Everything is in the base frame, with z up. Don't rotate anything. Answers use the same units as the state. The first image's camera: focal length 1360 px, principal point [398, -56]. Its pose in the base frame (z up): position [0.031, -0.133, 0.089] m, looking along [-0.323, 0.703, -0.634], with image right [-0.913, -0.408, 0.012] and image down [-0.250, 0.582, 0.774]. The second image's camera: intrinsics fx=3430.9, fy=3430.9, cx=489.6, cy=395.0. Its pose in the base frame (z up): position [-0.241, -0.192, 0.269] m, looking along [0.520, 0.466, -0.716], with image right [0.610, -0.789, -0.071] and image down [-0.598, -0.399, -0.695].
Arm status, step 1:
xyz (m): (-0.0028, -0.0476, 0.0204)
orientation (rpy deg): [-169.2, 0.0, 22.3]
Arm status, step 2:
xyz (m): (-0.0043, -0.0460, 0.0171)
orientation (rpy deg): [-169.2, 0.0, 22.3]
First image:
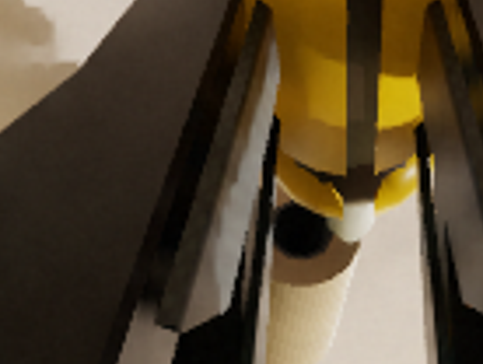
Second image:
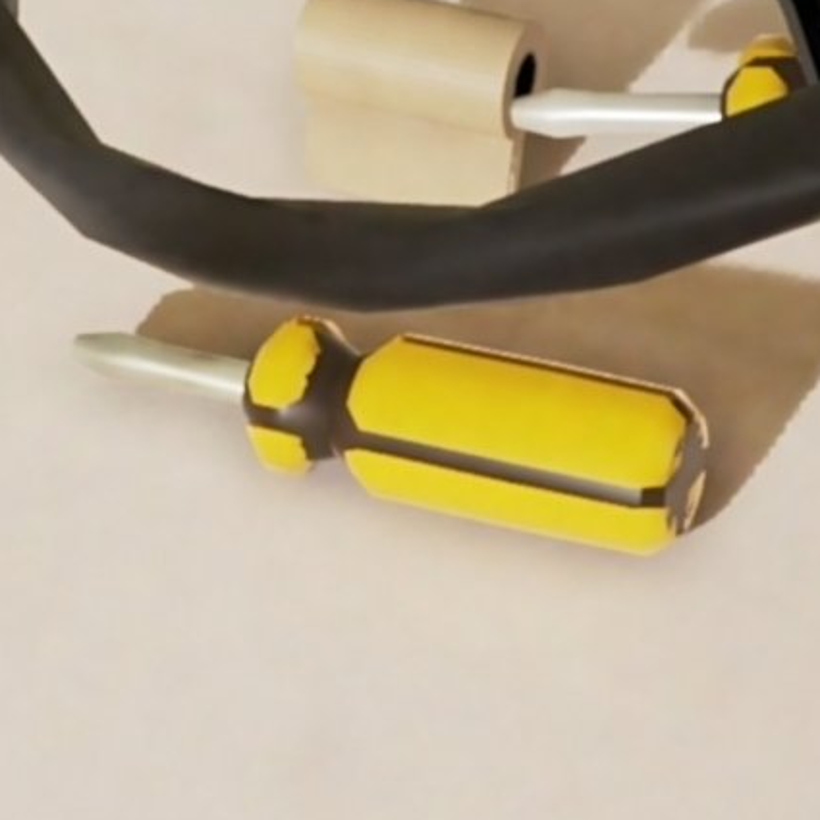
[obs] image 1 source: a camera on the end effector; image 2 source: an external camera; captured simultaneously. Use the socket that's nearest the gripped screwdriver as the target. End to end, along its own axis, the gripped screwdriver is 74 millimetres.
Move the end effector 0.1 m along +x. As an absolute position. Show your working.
Now at (-0.0043, -0.0460, 0.0171)
Move by (0.1000, 0.0000, 0.0000)
x: -0.0043 + 0.1000 = 0.0957
y: -0.0460 + 0.0000 = -0.0460
z: 0.0171 + 0.0000 = 0.0171
Answer: (0.0957, -0.0460, 0.0171)

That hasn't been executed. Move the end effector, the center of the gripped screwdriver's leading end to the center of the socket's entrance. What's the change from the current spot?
(0.0050, 0.0026, -0.0002)

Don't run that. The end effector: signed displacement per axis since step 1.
(-0.0015, 0.0016, -0.0033)
